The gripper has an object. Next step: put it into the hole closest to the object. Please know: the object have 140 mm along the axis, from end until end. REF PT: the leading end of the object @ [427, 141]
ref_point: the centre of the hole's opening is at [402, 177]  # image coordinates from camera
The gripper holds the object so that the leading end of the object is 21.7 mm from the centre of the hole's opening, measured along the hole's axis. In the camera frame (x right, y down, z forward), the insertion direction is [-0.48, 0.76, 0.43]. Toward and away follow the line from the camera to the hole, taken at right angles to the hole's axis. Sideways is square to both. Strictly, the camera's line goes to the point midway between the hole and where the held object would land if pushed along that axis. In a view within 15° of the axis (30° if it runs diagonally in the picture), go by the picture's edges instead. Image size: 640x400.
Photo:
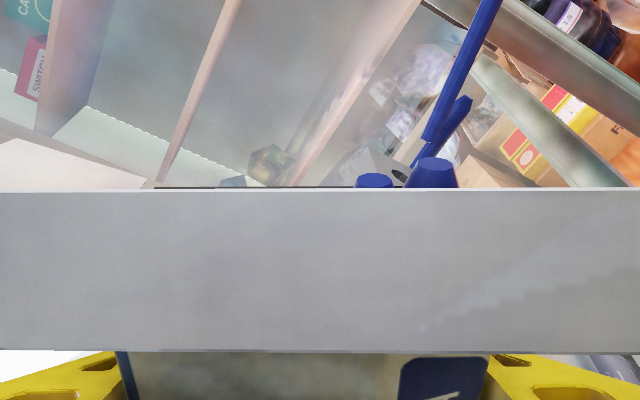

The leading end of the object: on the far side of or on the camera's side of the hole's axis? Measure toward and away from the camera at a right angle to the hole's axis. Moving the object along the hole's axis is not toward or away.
far side
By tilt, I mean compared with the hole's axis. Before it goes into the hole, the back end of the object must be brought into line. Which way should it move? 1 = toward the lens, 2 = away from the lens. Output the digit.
1
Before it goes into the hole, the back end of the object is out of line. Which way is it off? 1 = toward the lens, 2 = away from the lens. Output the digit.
2
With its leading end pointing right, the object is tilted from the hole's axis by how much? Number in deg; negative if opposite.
11
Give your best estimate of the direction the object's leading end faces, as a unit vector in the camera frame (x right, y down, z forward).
[-0.38, 0.91, 0.18]
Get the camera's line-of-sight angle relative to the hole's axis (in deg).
73 degrees
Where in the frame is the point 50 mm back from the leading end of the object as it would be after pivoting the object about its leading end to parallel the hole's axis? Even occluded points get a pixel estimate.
[490, 51]
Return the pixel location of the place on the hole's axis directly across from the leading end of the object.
[426, 143]
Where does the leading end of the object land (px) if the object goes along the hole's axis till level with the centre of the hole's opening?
[403, 175]
